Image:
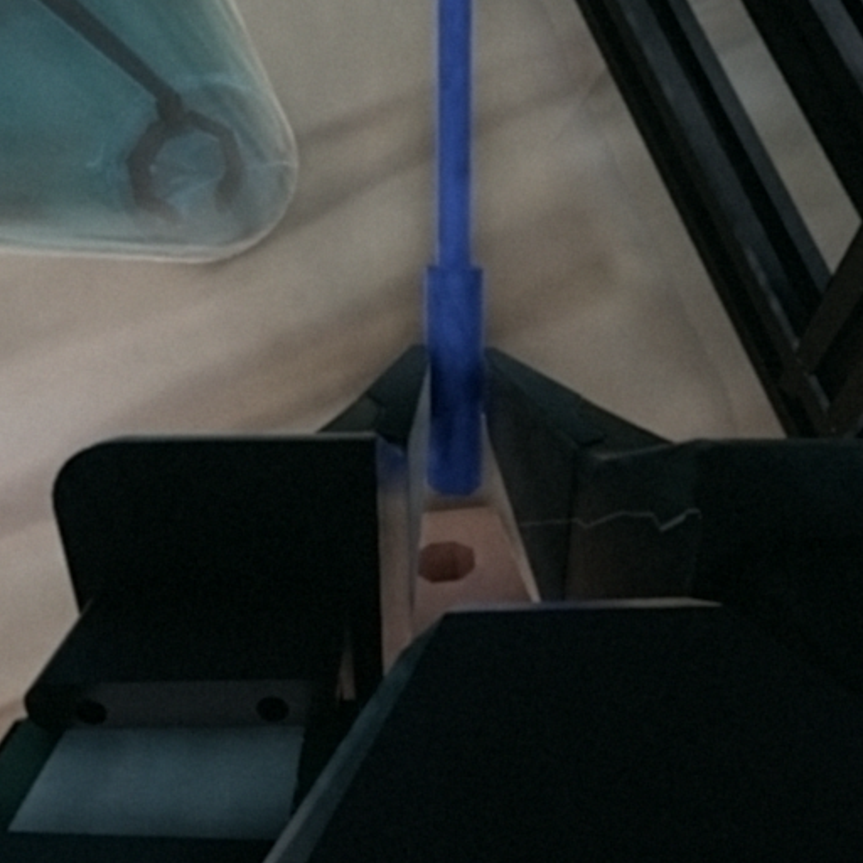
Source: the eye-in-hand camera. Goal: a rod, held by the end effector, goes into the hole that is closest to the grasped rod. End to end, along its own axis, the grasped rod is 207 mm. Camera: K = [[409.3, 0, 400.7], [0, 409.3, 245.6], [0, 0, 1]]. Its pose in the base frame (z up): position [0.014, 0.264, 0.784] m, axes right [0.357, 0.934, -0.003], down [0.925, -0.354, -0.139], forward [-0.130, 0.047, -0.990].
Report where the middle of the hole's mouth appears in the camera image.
(444, 560)
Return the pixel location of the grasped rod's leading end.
(453, 478)
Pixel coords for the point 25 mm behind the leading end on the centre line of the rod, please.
(453, 383)
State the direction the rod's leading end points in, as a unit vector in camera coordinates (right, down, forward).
[0.01, 1.00, 0.06]
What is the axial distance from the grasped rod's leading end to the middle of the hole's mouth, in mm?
17
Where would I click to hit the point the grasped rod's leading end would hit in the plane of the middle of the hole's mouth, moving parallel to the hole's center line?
(462, 550)
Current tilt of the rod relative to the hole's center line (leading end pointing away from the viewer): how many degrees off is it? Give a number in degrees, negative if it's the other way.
11
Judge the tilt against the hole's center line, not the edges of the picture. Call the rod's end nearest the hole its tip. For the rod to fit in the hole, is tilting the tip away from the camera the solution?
No
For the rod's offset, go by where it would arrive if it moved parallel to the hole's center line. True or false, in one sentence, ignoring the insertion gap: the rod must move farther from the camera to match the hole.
False, it must not move farther from the camera.
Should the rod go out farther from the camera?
No
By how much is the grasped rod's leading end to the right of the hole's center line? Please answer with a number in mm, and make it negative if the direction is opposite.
5
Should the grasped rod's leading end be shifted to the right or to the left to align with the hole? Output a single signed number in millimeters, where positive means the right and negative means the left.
-5
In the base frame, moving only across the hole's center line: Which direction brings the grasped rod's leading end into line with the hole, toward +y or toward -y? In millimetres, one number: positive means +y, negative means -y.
-5
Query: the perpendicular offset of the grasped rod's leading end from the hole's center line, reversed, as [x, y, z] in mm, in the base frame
[-1.2, -4.7, 3.1]
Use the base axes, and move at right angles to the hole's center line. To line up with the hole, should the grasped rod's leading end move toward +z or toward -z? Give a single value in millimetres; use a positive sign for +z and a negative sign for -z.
3
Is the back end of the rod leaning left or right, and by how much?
Right, 7°
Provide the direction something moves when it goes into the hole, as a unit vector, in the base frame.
[0.97, -0.25, 0.00]
